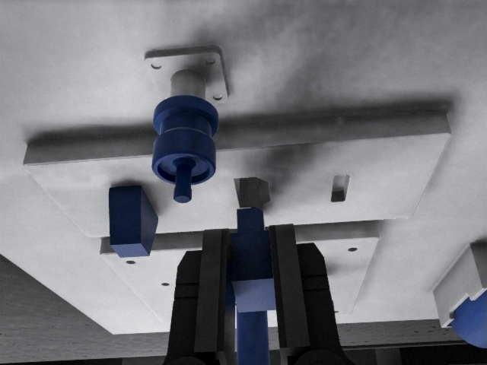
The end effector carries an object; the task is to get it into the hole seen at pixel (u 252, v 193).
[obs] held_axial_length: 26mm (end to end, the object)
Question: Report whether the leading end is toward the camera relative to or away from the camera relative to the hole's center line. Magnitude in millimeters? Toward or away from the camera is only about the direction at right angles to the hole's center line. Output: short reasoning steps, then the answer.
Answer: Leading end at x=251, y=222, hole at x=252, y=193
Gap along the axis ≈ 4.9 mm
Pushed straight in, it lands at x=251, y=209
Its miss has a component of 15.5 px away from the camera
Scale that way ≈ 1.49 px/mm
Offset = 15.5 / 1.49 = 10.4 mm
So: away, 10.4 mm
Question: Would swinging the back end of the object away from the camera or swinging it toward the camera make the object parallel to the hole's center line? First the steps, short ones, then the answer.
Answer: If it were straight, the object would be seen about 64° from end-on
It's seen about 56° from end-on
Its back end leans 64 - 56 = 8° toward the camera, so its leading end points away from the camera
So: away
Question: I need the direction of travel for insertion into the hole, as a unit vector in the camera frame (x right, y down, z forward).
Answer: [-0.02, -0.86, 0.51]
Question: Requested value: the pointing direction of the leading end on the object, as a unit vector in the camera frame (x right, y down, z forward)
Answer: [-0.03, -0.78, 0.63]
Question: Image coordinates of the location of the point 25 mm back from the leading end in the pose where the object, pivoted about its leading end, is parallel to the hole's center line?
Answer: x=254, y=298
